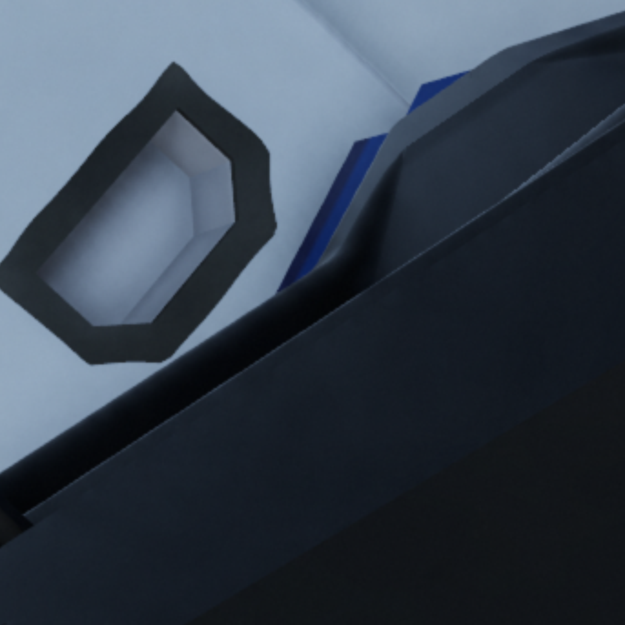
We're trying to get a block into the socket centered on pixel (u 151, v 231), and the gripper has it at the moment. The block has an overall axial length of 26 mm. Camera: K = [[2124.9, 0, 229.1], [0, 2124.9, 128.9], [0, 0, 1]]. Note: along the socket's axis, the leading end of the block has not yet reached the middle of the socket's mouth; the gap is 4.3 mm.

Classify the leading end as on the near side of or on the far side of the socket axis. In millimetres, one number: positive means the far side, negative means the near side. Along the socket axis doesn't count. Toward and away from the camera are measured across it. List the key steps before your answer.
Leading end at [347, 249], socket at [151, 231]
Gap along the axis ≈ 4.3 mm
Pushed straight in, it lands at [328, 254]
Its miss has a component of 162.3 px to the far side
Scale that way ≈ 11.36 px/mm
Offset = 162.3 / 11.36 = 14.3 mm
So: 14.3
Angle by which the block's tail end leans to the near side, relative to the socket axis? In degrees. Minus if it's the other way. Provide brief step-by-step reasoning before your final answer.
Leading end at [347, 249]
10 mm back along its center line: [420, 235]
If it were straight, that would be at [397, 236]
The difference has a component of 23.1 px to the far side
At about 11.72 px/mm, that's 23.1 / 11.72 = 2.0 mm
Its tail end leans asin(2.0 / 10) = 12° that way, so its leading end points to the near side
So: -12
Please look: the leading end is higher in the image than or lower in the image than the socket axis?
lower
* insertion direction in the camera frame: [-0.33, 0.15, 0.93]
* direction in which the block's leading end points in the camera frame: [-0.52, 0.16, 0.84]
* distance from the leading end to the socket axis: 15.5 mm
